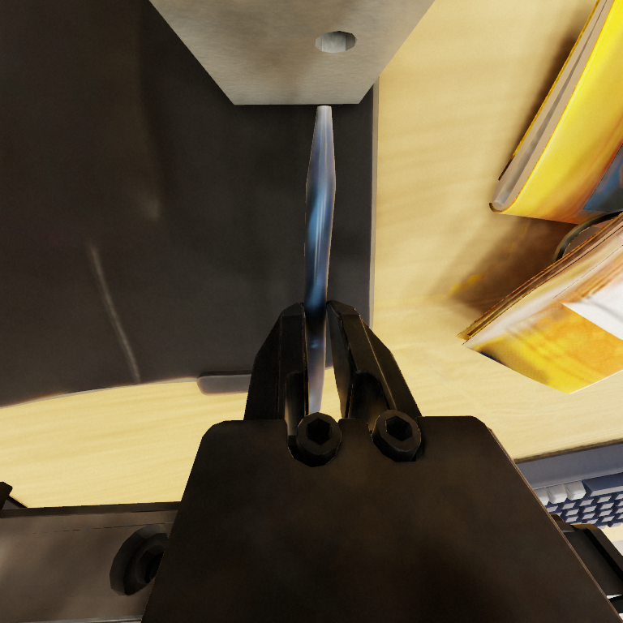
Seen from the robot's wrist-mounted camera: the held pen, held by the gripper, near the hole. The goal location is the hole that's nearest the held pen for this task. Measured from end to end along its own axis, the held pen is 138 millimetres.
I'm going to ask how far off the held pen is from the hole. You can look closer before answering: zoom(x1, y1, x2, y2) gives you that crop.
zoom(190, 0, 450, 260)
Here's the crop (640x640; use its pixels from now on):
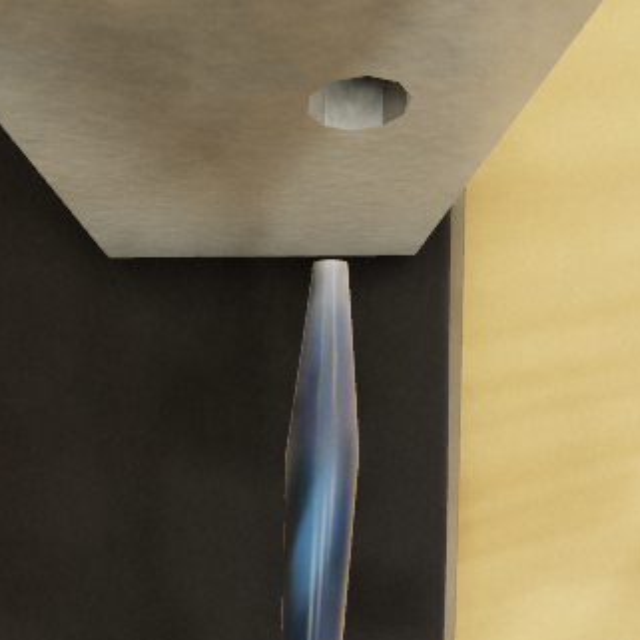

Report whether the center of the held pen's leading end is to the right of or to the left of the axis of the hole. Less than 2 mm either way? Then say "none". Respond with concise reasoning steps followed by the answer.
Leading end at (330, 262), hole at (358, 105)
Gap along the axis ≈ 12.8 mm
Pushed straight in, it lands at (331, 106)
Its miss has a component of 27.7 px to the left
Scale that way ≈ 9.55 px/mm
Offset = 27.7 / 9.55 = 2.9 mm
Answer: Left

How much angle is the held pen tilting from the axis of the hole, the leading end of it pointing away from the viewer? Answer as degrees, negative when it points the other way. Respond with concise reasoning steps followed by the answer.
Leading end at (330, 262)
30 mm back along its center line: (321, 535)
If it were straight, that would be at (328, 538)
The difference has a component of 2.4 px away from the viewer
At about 0.91 px/mm, that's 2.4 / 0.91 = 2.6 mm
Its rear end leans asin(2.6 / 30) = 5° that way, so its leading end points toward the viewer
Answer: -5

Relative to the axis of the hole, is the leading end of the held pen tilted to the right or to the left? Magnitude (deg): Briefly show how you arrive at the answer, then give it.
Leading end at (330, 262)
30 mm back along its center line: (321, 535)
If it were straight, that would be at (328, 538)
The difference has a component of 7.2 px to the left
At about 7.08 px/mm, that's 7.2 / 7.08 = 1.0 mm
Its rear end leans asin(1.0 / 30) = 2° that way, so its leading end points to the right
Answer: Right, 2 deg

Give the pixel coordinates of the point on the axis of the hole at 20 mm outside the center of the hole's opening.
(353, 338)

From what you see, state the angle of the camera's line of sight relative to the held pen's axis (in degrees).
83 deg

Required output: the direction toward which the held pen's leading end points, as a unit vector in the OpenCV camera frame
[0.01, -0.84, -0.55]
